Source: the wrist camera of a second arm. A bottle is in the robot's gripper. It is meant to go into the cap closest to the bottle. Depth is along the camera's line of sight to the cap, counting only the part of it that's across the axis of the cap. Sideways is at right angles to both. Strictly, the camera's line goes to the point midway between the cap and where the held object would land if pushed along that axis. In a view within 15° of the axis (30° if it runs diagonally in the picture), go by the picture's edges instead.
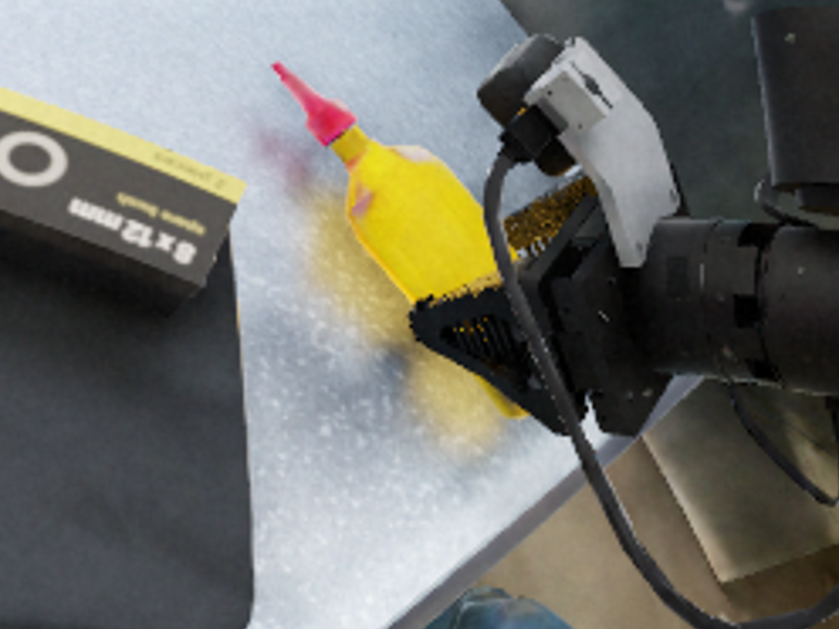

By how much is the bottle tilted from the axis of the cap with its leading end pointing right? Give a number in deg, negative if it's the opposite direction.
-1

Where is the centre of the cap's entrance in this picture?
(340, 133)

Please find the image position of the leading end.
(342, 135)

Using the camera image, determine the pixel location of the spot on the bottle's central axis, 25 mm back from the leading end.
(385, 183)

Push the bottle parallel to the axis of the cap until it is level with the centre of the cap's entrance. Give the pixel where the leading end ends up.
(340, 132)
